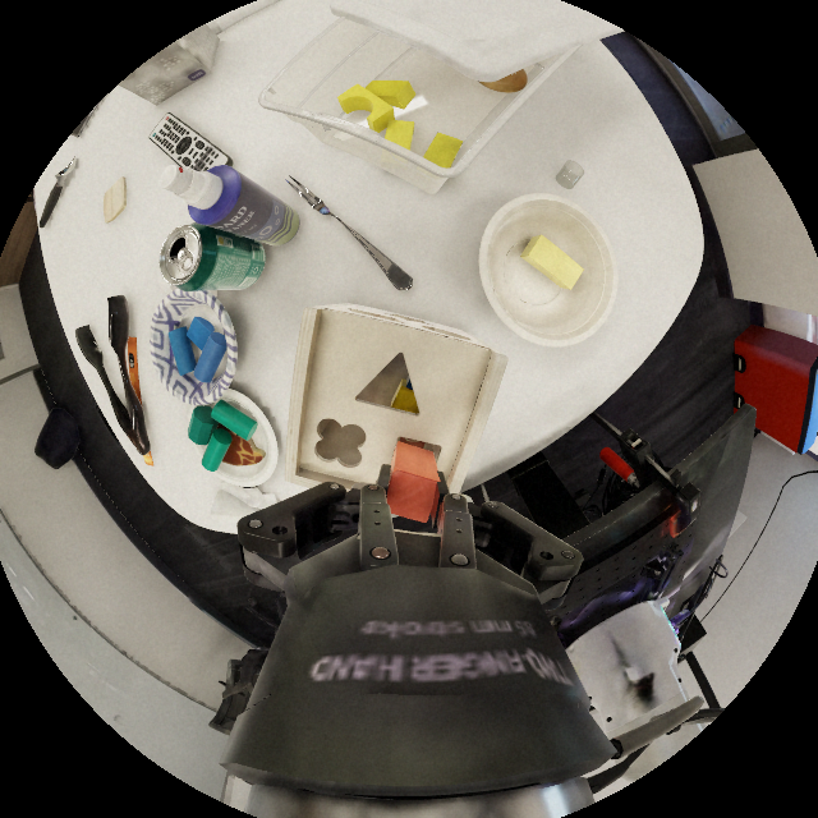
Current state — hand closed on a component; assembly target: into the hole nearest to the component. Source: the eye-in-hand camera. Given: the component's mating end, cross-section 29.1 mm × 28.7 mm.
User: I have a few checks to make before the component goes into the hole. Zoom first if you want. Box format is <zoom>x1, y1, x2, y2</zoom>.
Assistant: <zoom>340, 410, 490, 560</zoom>
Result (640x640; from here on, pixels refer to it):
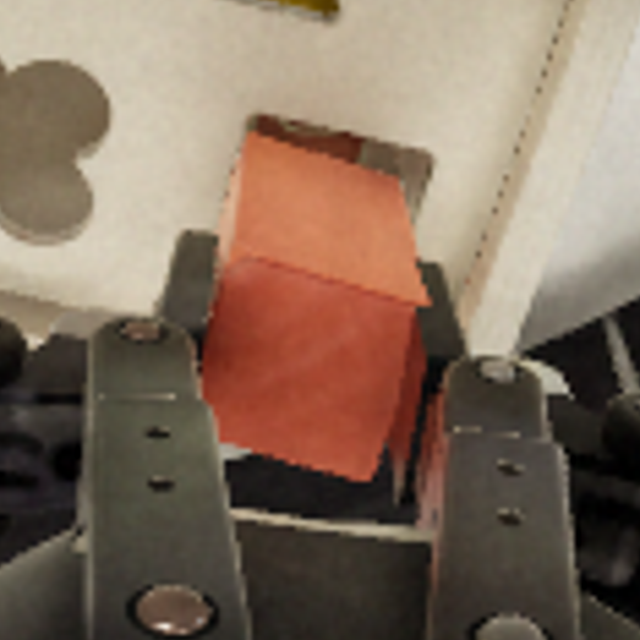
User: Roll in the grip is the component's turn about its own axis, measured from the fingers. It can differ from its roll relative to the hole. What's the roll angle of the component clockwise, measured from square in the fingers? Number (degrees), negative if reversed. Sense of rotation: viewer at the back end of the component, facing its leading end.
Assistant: +10
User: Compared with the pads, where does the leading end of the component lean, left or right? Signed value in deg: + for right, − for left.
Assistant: 0
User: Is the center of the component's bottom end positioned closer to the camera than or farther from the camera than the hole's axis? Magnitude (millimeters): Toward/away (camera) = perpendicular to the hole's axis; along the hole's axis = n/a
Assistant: 0 mm
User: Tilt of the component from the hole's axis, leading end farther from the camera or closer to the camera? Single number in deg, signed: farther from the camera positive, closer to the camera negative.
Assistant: +11
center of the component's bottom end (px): (300, 226)
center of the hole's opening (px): (319, 215)
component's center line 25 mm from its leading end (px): (301, 278)
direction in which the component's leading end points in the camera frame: [-0.01, -0.16, 0.99]
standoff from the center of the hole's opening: 4 mm
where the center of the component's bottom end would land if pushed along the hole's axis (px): (300, 215)
